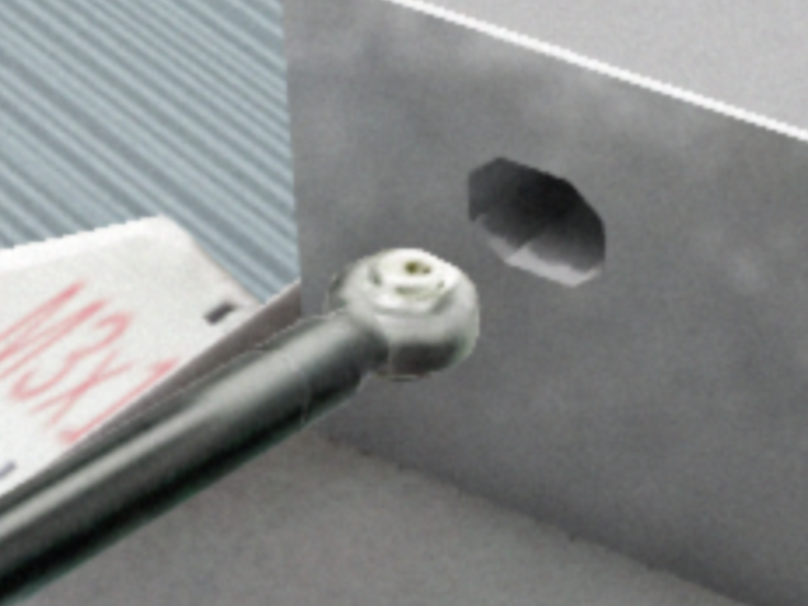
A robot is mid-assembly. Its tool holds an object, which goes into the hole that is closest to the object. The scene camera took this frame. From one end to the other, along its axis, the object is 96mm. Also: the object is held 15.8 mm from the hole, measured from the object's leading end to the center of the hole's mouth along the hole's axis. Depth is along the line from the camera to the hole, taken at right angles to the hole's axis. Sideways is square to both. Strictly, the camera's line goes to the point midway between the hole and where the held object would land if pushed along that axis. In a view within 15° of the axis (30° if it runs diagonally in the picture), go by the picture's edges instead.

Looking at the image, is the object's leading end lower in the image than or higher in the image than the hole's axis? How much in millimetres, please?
0.3 mm higher
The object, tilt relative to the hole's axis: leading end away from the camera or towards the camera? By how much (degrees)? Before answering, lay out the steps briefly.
Leading end at (447, 287)
30 mm back along its center line: (143, 471)
If it were straight, that would be at (143, 530)
The difference has a component of 32.5 px towards the camera
At about 10.2 px/mm, that's 32.5 / 10.2 = 3.2 mm
Its back end leans asin(3.2 / 30) = 6° that way, so its leading end points away from the camera
Answer: 6 degrees away
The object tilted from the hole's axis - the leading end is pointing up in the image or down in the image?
down
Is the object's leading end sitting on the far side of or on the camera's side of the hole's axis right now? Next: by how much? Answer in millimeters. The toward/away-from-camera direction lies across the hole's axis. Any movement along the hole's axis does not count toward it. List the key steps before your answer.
Leading end at (447, 287), hole at (535, 221)
Gap along the axis ≈ 15.8 mm
Pushed straight in, it lands at (587, 174)
Its miss has a component of 69.8 px towards the camera
Scale that way ≈ 10.17 px/mm
Offset = 69.8 / 10.17 = 6.9 mm
Answer: 6.9 mm to the camera's side
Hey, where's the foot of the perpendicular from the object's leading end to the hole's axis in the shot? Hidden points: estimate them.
(395, 334)
